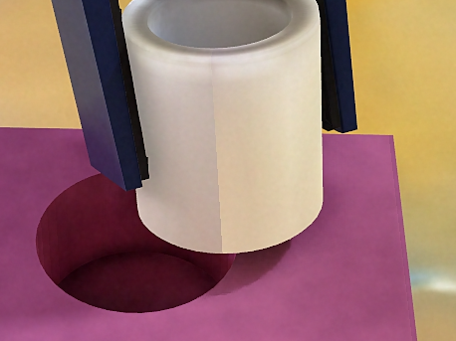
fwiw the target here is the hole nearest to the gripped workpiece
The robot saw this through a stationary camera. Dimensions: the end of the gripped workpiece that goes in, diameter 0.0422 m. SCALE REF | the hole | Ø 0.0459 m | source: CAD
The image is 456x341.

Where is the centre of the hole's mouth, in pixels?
(137, 237)

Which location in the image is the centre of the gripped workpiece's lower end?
(230, 203)

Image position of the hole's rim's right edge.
(238, 238)

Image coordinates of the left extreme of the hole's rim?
(35, 235)

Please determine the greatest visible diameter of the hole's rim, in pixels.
203 px

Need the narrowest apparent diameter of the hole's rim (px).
144 px

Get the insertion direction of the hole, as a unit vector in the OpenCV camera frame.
[-0.01, 0.72, 0.69]

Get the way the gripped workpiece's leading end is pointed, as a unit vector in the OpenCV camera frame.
[0.07, 0.85, 0.52]

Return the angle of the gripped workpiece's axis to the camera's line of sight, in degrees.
58 degrees

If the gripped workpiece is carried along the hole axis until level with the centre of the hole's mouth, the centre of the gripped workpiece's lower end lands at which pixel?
(229, 218)

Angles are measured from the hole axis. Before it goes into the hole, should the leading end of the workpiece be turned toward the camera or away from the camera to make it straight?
away

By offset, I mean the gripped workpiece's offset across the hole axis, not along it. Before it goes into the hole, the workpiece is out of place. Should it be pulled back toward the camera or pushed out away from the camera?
Pulled back

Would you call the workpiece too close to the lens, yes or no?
No
